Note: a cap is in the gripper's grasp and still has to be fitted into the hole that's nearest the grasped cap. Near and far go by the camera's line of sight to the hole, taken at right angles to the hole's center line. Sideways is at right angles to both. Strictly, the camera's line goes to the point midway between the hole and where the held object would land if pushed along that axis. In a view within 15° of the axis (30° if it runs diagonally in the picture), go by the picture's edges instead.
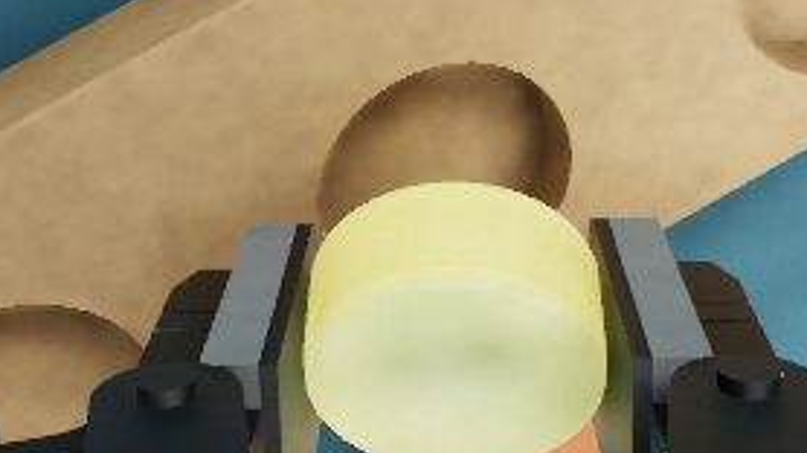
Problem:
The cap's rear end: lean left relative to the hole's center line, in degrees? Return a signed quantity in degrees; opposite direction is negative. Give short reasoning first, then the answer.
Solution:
Leading end at (455,280)
10 mm back along its center line: (454,355)
If it were straight, that would be at (489,336)
The difference has a component of 40.4 px left
At about 10.31 px/mm, that's 40.4 / 10.31 = 3.9 mm
Its rear end leans asin(3.9 / 10) = 23° that way, so its leading end points right
=> 23
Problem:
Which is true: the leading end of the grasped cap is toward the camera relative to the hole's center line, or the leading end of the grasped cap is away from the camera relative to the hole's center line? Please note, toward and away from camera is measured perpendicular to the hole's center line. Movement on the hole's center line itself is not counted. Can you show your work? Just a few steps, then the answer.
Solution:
Leading end at (455,280), hole at (447,184)
Gap along the axis ≈ 19.0 mm
Pushed straight in, it lands at (397,189)
Its miss has a component of 23.0 px toward the camera
Scale that way ≈ 7.23 px/mm
Offset = 23.0 / 7.23 = 3.2 mm
=> Toward
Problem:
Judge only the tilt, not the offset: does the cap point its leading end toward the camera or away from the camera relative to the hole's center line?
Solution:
Toward
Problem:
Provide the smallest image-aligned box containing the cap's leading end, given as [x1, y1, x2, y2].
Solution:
[312, 175, 599, 374]
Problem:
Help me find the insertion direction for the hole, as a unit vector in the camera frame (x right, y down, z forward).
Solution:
[-0.31, -0.45, 0.84]
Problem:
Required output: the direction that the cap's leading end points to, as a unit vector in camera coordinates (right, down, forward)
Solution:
[0.03, -0.65, 0.76]
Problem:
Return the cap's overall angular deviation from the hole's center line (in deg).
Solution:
23°
